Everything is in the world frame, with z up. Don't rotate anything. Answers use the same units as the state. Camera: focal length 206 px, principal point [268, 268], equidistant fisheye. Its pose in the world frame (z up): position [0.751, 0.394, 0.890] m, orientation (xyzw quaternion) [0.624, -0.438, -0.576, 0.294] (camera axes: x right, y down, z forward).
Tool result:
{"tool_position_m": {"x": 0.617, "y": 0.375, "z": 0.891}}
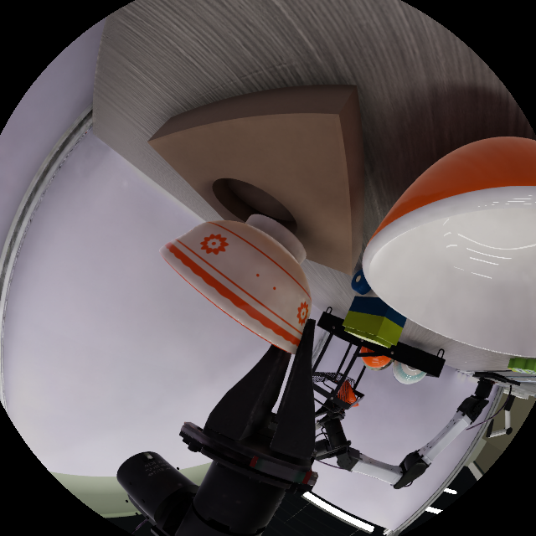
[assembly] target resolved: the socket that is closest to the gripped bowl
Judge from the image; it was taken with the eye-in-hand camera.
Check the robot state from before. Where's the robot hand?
{"x": 0.617, "y": 0.375, "z": 0.891}
